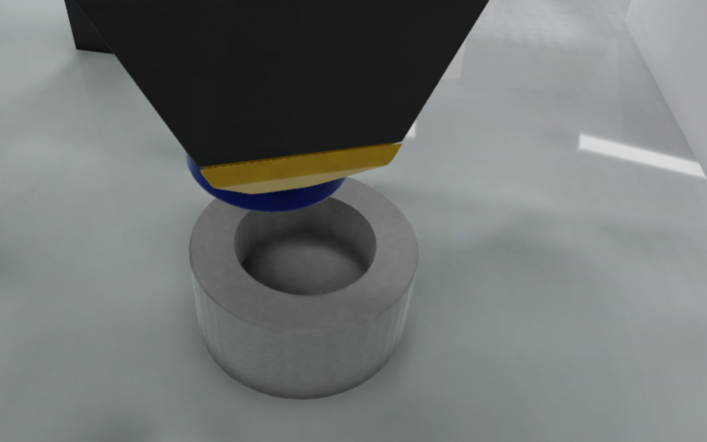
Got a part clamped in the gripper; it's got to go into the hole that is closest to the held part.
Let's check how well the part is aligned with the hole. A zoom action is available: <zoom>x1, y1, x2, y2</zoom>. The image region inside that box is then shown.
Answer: <zoom>120, 0, 510, 390</zoom>
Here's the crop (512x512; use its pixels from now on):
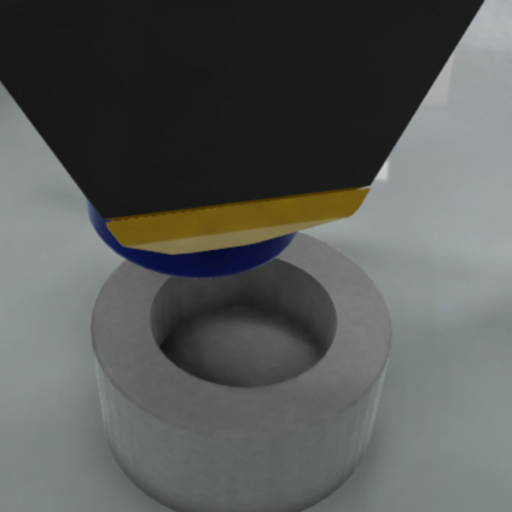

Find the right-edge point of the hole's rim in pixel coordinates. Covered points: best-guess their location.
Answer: (336, 316)

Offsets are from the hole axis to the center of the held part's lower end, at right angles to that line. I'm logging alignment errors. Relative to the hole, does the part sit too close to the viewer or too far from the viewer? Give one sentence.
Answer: It sits too close to the viewer.

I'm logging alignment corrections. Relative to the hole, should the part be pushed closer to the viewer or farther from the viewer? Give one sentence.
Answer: It should be pushed farther from the viewer.

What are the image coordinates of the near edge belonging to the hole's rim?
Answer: (245, 387)

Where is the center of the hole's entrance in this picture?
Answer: (244, 314)

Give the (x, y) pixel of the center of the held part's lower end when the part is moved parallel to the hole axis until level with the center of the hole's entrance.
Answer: (197, 321)

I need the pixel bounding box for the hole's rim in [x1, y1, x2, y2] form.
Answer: [150, 253, 336, 387]

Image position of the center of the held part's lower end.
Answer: (196, 210)

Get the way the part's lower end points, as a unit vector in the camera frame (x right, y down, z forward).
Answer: [-0.13, 0.71, 0.69]
